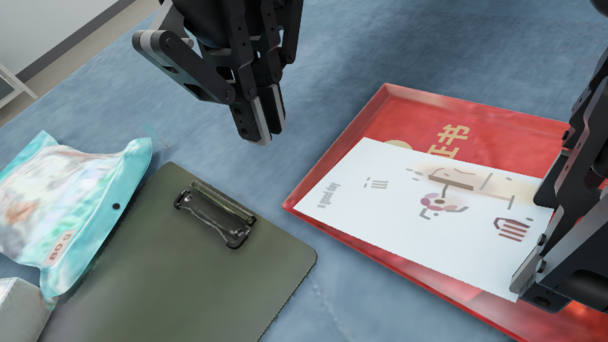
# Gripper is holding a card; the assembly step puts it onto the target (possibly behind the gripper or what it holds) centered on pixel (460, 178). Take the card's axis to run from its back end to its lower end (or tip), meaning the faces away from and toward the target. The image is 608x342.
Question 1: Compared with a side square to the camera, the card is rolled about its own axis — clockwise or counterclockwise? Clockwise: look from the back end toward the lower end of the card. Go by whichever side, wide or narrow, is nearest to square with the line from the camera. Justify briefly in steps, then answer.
Across its lower end, its midline runs from (371, 185) to (542, 237)
Square to the camera, that would run from (360, 207) to (544, 207)
So it's rolled about 25° clockwise
Answer: Clockwise
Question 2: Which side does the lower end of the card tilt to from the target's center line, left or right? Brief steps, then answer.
Lower end at (444, 207)
10 mm back along its center line: (444, 196)
If it were straight, that would be at (444, 198)
The difference has a component of 0.5 px right
At about 1.76 px/mm, that's 0.5 / 1.76 = 0.3 mm
Its back end leans asin(0.3 / 10) = 2° that way, so its lower end points left
Answer: Left
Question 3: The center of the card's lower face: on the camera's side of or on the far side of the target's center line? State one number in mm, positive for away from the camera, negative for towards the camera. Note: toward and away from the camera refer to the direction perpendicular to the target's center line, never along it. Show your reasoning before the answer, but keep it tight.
Lower end at (444, 207), target at (460, 178)
Gap along the axis ≈ 14.6 mm
Pushed straight on, it lands at (445, 219)
Its miss has a component of 40.6 px towards the camera
Scale that way ≈ 1.23 px/mm
Offset = 40.6 / 1.23 = 33.0 mm
Answer: -33.0
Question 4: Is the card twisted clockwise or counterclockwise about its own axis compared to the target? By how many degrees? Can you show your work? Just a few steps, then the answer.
Across its lower end, its midline runs from (371, 185) to (542, 237)
Matched to the target, that would run from (374, 182) to (540, 242)
So it's rolled about 4° counterclockwise
Answer: Counterclockwise, 4°
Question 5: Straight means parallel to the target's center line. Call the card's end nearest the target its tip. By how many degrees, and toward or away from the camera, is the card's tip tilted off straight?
12 degrees, toward the camera.
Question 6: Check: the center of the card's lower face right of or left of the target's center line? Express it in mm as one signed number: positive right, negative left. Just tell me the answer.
-10.4
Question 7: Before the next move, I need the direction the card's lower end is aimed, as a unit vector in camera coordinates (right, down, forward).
[0.25, 0.77, 0.59]
